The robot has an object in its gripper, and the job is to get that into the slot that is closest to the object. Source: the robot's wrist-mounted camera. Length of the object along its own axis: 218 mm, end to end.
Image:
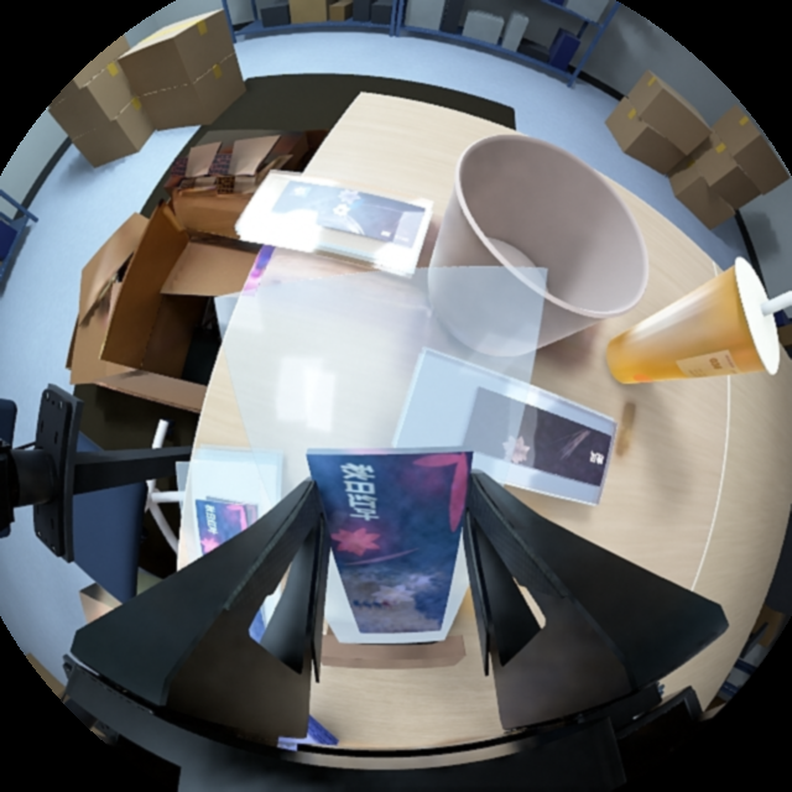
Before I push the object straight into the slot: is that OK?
No. Swing the object's back end 6 degrees right, pivoting on its leading end. Shift the object 1.7 mm left and 5.4 mm to the far side. Then slide it straight in.
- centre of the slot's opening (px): [389, 643]
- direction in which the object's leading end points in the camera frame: [0.00, 0.89, 0.45]
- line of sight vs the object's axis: 18 degrees
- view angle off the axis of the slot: 18 degrees
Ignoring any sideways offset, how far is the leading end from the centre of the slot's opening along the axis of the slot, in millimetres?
Can't tell exactly at this size: roughly 0 to 22 mm. A closer look would help.
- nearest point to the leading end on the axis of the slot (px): [391, 635]
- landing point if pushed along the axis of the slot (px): [389, 649]
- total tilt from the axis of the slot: 6 degrees
